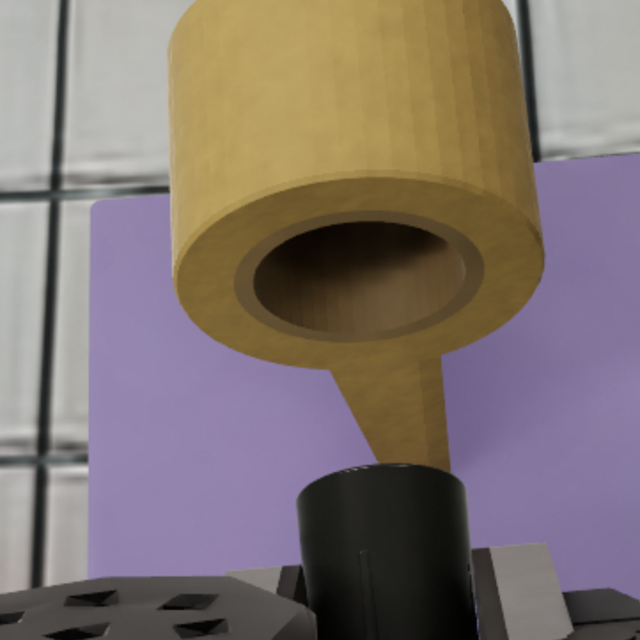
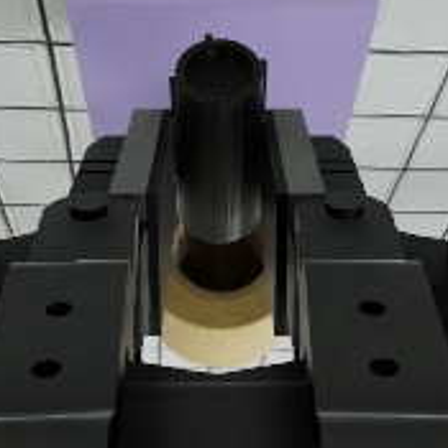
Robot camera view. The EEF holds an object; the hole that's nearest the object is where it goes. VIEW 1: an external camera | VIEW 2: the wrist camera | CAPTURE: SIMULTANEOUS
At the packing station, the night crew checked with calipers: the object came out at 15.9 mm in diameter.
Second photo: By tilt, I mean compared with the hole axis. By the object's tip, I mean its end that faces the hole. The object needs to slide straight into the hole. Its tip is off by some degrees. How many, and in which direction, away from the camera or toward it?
5 degrees, toward the camera.

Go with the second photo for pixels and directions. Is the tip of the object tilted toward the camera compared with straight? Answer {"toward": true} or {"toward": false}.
{"toward": true}

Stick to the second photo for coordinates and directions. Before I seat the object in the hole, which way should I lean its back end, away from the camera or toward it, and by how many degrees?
Toward the camera, by 5 degrees.

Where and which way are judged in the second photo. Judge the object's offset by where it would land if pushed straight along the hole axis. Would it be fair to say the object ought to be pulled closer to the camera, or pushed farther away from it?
pushed
